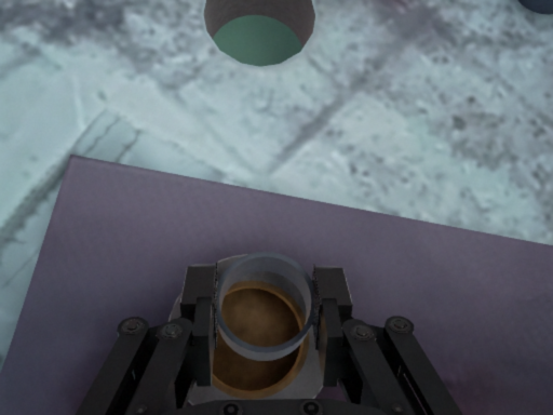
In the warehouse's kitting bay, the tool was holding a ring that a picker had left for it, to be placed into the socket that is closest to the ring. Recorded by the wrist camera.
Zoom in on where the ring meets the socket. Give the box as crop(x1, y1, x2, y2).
crop(140, 165, 390, 415)
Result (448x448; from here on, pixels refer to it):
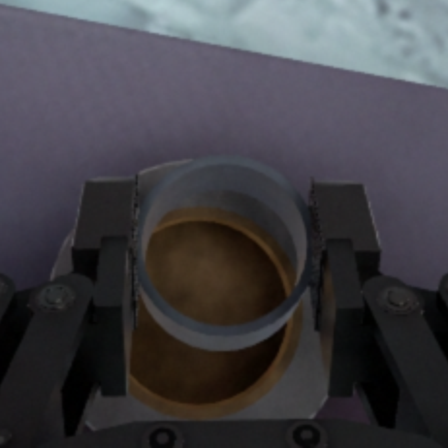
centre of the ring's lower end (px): (221, 263)
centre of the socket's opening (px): (199, 310)
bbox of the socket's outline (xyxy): [105, 216, 293, 409]
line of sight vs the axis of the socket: 2 degrees
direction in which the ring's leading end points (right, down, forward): [-0.05, 0.40, 0.91]
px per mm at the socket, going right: 5.7
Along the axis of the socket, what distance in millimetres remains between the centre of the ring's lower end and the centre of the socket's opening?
Hard to tell when looking along the axis: probably 0 to 17 mm. A side view would settle it.
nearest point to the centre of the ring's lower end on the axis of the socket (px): (200, 310)
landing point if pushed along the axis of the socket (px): (220, 264)
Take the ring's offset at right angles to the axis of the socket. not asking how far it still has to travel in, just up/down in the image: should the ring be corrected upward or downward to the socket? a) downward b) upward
a
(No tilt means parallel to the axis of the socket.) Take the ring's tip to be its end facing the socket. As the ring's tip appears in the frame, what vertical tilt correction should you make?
Tip tilted up
